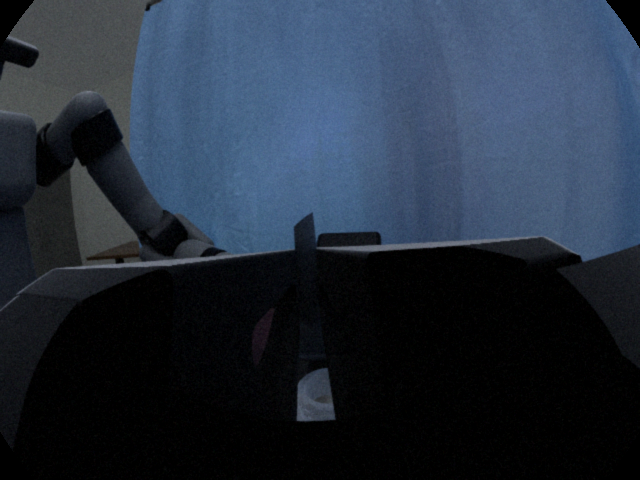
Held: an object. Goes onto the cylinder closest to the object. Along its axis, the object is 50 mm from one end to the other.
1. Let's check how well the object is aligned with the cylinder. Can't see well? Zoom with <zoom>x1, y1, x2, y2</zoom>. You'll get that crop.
<zoom>200, 210, 470, 480</zoom>
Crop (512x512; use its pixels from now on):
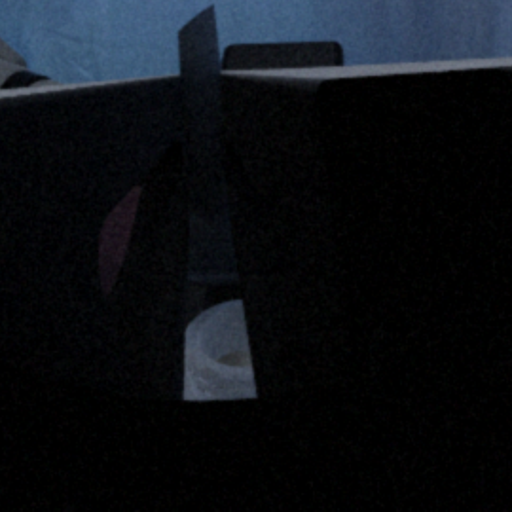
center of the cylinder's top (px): (244, 333)
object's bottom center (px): (215, 253)
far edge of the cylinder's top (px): (239, 296)
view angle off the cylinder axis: 46 degrees
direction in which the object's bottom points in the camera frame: [0.06, 0.98, 0.18]
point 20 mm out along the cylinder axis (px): (238, 257)
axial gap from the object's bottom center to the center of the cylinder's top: 15.5 mm
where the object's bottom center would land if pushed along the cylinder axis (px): (221, 309)

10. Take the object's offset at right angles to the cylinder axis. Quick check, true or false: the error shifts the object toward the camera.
False

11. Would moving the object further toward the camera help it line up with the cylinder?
Yes

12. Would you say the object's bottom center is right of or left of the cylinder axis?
left

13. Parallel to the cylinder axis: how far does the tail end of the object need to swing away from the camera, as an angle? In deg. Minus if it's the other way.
-1
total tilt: 1 degree
